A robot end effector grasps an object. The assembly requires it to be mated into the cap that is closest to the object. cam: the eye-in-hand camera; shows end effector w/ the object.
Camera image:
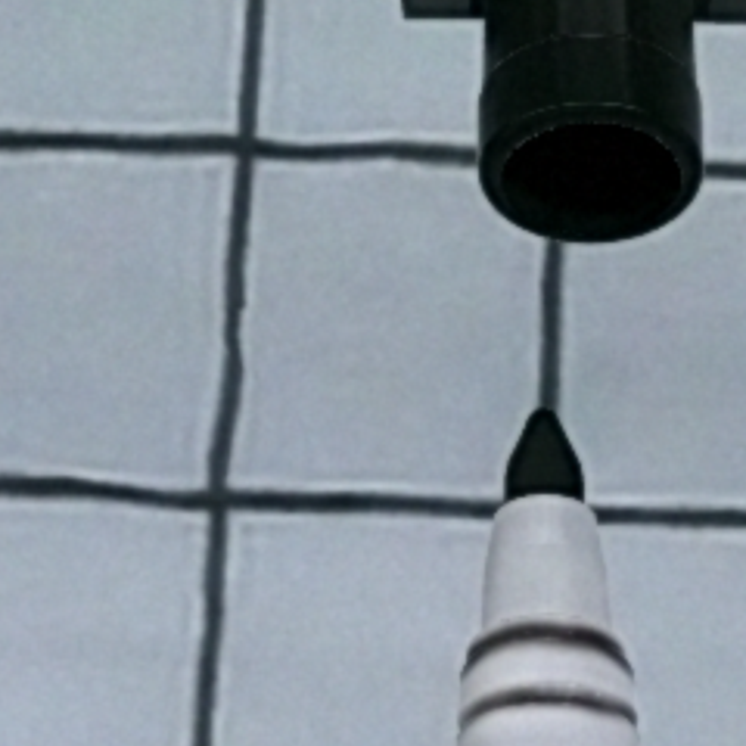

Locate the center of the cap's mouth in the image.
(591, 181)

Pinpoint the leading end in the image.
(543, 412)

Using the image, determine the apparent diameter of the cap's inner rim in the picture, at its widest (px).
180

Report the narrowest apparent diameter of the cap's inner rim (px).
111

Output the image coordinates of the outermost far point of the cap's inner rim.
(591, 235)

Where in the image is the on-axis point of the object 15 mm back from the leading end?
(546, 613)

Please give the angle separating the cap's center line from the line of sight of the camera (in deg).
54

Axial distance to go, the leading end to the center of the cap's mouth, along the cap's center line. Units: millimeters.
20.9 mm

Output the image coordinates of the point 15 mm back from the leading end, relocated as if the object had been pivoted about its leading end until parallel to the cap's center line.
(545, 611)

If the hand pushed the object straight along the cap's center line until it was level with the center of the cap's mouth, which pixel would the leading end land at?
(540, 148)

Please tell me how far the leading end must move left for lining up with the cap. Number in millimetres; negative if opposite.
-3.6

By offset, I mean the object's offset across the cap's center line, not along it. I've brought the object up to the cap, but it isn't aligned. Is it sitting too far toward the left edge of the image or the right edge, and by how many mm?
The left edge, 3.6 mm

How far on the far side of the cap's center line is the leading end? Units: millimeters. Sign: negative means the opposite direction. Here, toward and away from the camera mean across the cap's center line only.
-3.7

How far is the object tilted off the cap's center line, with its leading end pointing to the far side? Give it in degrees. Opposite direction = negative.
-1

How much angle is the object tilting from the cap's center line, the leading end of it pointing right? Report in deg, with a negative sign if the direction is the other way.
0

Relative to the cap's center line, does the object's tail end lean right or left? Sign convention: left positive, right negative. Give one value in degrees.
0
